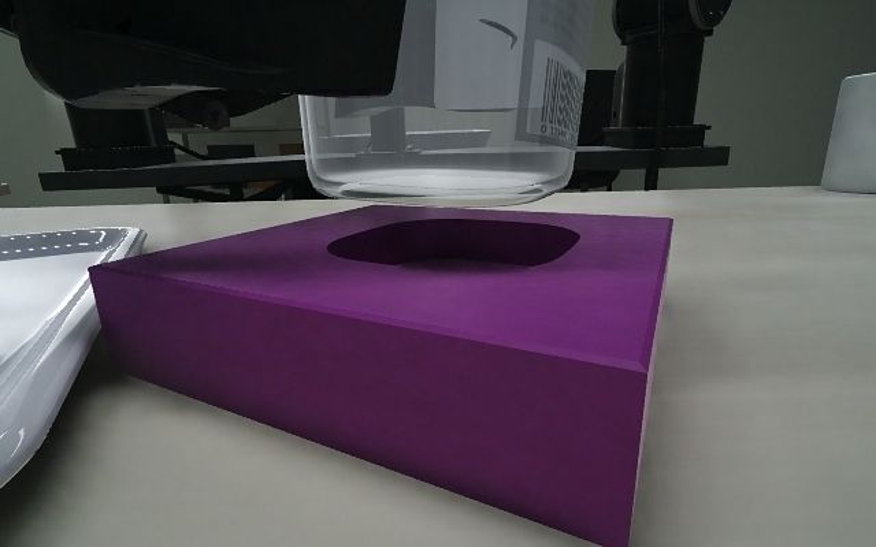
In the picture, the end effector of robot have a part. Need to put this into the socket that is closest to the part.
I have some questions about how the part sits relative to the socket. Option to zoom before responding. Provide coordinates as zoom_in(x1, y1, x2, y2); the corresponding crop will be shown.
zoom_in(170, 0, 690, 520)
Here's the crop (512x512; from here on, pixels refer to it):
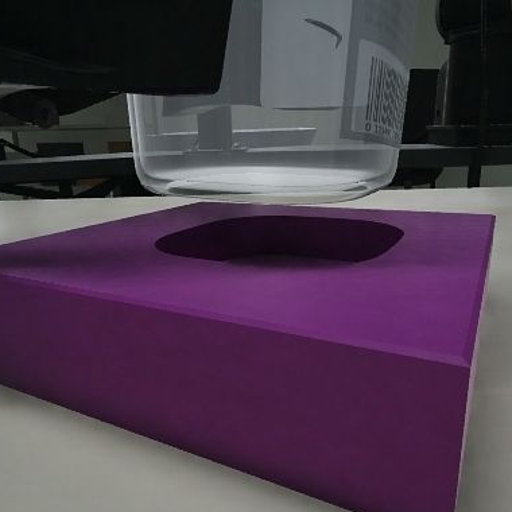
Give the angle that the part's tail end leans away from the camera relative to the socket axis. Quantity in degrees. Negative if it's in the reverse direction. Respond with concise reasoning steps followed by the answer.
Leading end at (269, 188)
30 mm back along its center line: (271, 65)
If it were straight, that would be at (267, 65)
The difference has a component of 0.3 px closer to the camera
At about 0.66 px/mm, that's 0.3 / 0.66 = 0.5 mm
Its tail end leans asin(0.5 / 30) = 1° that way, so its leading end points farther from the camera
Answer: -1
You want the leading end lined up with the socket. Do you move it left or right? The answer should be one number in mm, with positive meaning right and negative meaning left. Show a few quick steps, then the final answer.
Leading end at (269, 188), socket at (282, 234)
Gap along the axis ≈ 13.2 mm
Pushed straight in, it lands at (270, 237)
Its miss has a component of 11.1 px left
Scale that way ≈ 3.61 px/mm
Offset = 11.1 / 3.61 = 3.1 mm
Answer: 3.1
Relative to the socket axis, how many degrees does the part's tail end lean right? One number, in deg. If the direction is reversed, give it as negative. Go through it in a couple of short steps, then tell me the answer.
Leading end at (269, 188)
30 mm back along its center line: (271, 65)
If it were straight, that would be at (267, 65)
The difference has a component of 3.9 px right
At about 4.05 px/mm, that's 3.9 / 4.05 = 1.0 mm
Its tail end leans asin(1.0 / 30) = 2° that way, so its leading end points left
Answer: 2
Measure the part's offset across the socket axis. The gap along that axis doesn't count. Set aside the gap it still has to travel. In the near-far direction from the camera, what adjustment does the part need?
Move it farther from the camera.
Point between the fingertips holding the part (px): (297, 51)
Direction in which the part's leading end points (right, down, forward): [-0.01, 0.96, 0.29]
